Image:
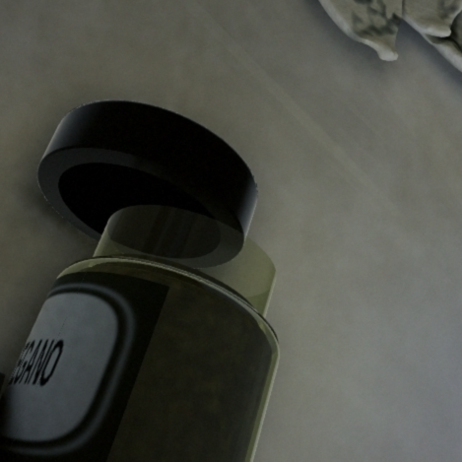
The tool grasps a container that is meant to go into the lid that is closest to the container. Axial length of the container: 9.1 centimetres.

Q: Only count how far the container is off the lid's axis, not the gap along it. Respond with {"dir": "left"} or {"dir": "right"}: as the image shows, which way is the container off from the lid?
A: {"dir": "right"}

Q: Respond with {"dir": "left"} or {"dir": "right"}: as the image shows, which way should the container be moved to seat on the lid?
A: {"dir": "left"}

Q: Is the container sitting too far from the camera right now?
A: No

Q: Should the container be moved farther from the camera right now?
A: Yes

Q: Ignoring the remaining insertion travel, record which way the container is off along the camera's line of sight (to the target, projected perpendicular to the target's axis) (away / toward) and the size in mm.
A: Toward, 4 mm
